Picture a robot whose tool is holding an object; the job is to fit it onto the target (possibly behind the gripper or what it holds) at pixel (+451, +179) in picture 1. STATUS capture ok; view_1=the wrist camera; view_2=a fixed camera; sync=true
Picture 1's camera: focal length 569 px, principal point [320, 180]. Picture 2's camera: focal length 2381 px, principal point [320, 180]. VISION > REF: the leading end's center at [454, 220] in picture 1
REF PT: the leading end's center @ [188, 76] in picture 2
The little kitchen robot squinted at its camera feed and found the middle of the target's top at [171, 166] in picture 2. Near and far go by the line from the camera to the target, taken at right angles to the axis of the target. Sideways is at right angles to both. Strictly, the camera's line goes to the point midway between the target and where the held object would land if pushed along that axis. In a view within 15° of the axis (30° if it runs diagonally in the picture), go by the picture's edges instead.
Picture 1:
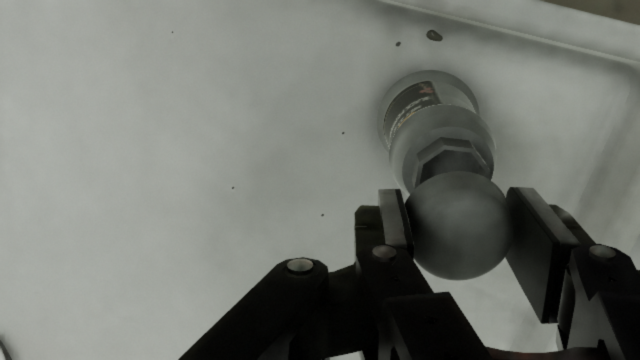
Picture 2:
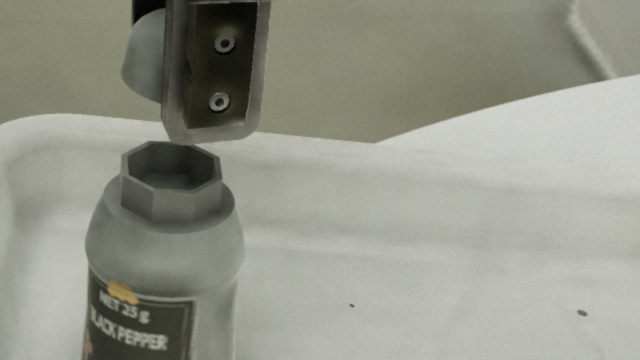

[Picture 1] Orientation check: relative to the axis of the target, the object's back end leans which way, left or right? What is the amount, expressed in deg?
0°

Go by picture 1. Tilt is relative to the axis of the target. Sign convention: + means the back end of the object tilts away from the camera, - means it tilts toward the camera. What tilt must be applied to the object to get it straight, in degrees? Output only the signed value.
-2
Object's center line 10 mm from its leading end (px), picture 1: [461, 238]
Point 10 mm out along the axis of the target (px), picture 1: [456, 192]
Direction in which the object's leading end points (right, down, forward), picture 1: [0.03, -0.42, 0.91]
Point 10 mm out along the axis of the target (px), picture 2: [174, 129]
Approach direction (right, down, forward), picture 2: [-0.10, 0.85, 0.51]
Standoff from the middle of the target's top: 25.7 mm
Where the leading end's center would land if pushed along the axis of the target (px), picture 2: [181, 173]
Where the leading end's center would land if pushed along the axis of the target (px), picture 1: [441, 184]

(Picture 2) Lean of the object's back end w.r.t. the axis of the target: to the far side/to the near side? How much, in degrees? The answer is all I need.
Far side, 1°

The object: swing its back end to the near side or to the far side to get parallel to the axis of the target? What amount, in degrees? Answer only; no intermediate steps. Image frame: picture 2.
Near side, 1°

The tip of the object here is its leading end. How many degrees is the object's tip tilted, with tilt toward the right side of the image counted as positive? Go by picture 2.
-2°

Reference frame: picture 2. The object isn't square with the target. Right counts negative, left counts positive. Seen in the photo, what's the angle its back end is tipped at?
-2°
